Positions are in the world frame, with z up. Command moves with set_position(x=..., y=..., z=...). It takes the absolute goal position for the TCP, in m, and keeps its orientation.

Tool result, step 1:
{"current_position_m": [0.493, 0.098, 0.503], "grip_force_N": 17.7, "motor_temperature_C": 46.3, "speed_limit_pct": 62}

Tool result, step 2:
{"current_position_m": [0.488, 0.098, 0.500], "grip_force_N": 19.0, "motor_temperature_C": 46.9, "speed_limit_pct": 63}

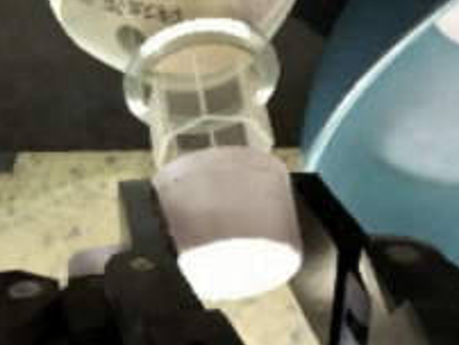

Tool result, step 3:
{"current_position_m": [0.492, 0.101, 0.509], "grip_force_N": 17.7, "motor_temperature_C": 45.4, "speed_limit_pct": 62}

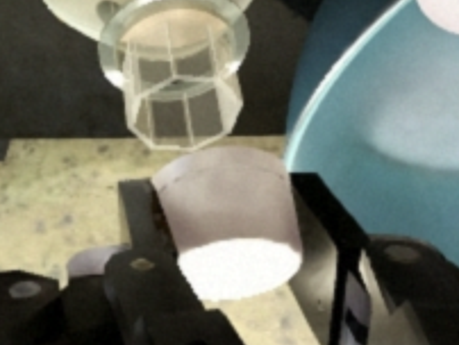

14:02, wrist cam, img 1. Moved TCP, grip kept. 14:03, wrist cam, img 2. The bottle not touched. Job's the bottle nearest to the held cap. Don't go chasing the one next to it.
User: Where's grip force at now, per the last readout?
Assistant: 17.7 N
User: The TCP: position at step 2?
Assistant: [0.488, 0.098, 0.500]
